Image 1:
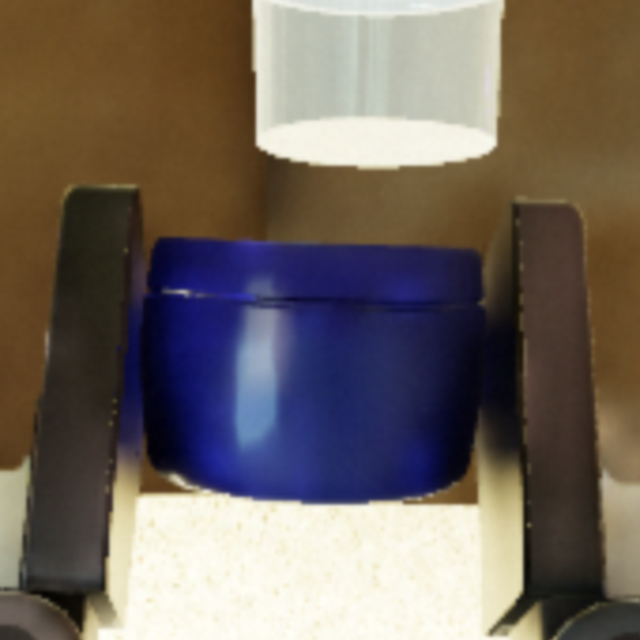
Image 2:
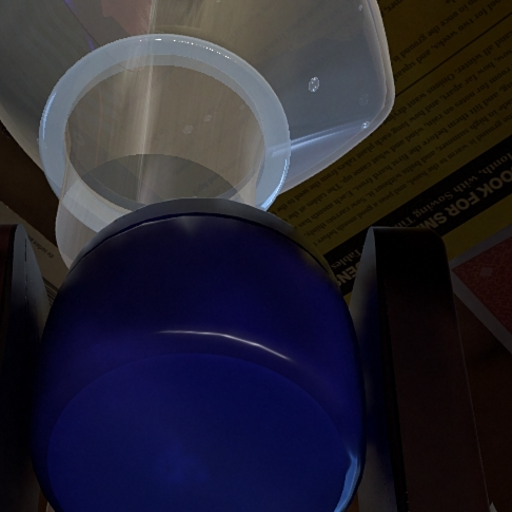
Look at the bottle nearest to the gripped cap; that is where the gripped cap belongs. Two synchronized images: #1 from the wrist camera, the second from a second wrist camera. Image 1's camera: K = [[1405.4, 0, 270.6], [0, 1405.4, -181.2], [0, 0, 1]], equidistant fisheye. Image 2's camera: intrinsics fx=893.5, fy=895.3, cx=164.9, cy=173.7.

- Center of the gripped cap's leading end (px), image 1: (317, 244)
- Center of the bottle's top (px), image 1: (375, 145)
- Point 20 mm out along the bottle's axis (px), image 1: (372, 354)
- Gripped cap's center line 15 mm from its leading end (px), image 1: (310, 405)
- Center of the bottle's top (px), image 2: (154, 238)
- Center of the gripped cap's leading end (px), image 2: (200, 316)
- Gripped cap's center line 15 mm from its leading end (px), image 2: (197, 414)
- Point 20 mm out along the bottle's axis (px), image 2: (140, 366)
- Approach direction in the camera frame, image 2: [0.06, -0.56, 0.83]
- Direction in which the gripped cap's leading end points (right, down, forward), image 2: [0.05, -0.45, 0.89]
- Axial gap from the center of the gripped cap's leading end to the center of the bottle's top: 10.1 mm
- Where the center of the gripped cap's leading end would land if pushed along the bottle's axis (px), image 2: (202, 256)
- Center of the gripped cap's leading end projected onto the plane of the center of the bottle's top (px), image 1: (319, 137)
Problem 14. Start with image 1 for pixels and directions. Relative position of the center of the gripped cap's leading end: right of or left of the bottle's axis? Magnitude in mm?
Left, 5.3 mm
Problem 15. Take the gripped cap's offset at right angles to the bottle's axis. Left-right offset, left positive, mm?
5.3 mm
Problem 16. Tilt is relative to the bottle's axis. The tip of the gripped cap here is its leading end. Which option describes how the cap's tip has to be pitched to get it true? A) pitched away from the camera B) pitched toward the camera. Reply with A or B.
A
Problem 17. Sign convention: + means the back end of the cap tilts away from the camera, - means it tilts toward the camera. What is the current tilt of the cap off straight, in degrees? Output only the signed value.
+7
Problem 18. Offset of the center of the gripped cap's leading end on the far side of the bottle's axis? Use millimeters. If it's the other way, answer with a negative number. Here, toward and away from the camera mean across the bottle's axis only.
-3.0
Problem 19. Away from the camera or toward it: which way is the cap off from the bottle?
toward
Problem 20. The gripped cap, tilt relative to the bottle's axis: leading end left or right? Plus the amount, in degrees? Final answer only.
Right, 1°
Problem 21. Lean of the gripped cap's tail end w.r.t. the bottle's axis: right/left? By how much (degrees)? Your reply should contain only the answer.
Left, 1°
